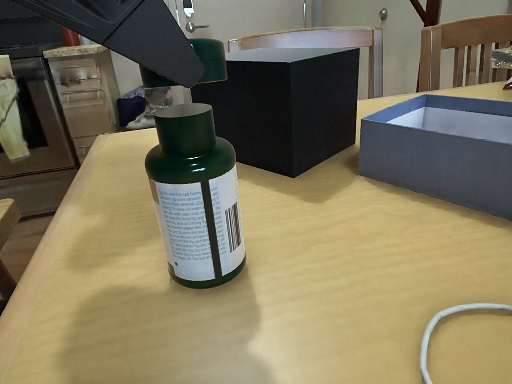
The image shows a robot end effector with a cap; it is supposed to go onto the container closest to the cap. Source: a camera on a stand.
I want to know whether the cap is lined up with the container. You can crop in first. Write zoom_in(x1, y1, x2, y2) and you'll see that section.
zoom_in(100, 0, 270, 170)
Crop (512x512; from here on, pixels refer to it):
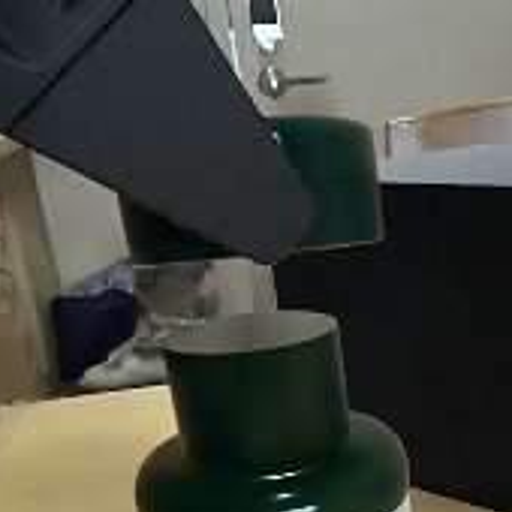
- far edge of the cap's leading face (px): (259, 253)

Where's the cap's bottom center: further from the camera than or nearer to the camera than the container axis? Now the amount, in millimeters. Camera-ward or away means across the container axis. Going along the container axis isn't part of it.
Hard to tell from this view: somewhere between 21 mm nearer and 10 mm nearer. A closer look or another angle would help.
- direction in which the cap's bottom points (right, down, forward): [0.10, 0.94, 0.32]

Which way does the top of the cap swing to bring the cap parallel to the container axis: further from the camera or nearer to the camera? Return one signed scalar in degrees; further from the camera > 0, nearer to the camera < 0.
-8

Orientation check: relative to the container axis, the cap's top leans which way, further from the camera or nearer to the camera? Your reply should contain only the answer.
further
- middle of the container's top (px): (250, 331)
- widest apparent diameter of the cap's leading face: 253 px
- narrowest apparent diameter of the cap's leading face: 4 px
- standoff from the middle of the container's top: 15 mm
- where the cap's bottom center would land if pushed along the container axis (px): (275, 348)

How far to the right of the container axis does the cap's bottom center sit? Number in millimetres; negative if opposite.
4

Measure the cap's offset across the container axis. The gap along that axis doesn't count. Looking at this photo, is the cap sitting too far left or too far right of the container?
It's sitting too far right.
